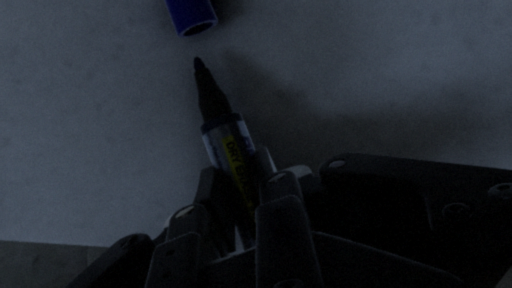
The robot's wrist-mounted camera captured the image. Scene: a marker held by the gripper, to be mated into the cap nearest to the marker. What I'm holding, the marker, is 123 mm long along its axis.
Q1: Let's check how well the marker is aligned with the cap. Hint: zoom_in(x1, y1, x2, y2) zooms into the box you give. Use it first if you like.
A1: zoom_in(130, 10, 250, 130)
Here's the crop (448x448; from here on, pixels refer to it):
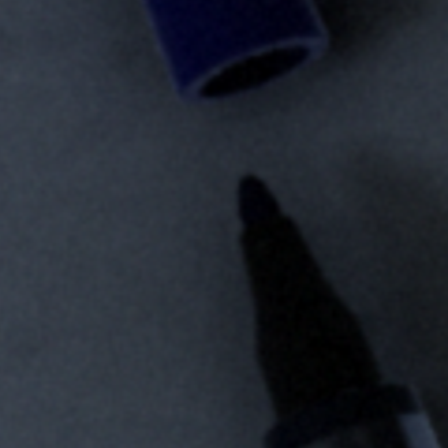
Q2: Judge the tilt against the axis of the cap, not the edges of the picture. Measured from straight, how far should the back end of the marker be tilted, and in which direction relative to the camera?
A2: 13°, away from the camera
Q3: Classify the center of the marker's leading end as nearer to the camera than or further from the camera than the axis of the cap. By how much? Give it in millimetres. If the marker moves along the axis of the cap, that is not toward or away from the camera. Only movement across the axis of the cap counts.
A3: nearer, 0.5 mm
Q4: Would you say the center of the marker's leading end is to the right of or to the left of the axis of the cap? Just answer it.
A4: left
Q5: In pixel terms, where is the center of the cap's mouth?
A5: (254, 71)
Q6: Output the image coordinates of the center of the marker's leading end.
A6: (246, 175)
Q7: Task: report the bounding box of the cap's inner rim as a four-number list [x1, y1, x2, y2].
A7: [198, 45, 309, 96]
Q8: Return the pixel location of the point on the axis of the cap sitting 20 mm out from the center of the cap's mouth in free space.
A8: (320, 234)
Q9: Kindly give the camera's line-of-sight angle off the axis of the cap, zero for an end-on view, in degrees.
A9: 76°
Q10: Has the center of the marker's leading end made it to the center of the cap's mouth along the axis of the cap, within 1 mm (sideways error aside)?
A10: no
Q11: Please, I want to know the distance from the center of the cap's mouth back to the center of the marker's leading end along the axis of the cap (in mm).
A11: 10.8 mm
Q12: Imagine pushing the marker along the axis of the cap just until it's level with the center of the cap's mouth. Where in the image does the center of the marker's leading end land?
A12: (210, 87)
